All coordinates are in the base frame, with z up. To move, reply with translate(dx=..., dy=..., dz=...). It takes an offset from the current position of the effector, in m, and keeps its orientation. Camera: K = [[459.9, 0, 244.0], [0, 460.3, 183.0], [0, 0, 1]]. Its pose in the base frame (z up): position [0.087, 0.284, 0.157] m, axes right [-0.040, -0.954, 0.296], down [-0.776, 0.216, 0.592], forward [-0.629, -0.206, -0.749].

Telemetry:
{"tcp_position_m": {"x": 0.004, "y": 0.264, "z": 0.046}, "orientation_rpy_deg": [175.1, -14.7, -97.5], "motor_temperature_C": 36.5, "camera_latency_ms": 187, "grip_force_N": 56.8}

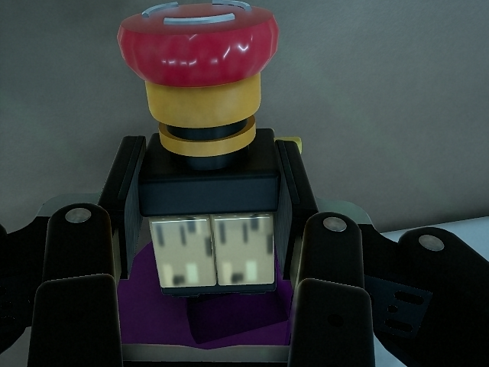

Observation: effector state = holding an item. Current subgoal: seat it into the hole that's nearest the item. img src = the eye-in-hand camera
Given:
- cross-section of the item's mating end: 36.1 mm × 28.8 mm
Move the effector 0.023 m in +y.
translate(dx=0.000, dy=0.023, dz=0.000)
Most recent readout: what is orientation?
[175.1, -14.7, -97.5]
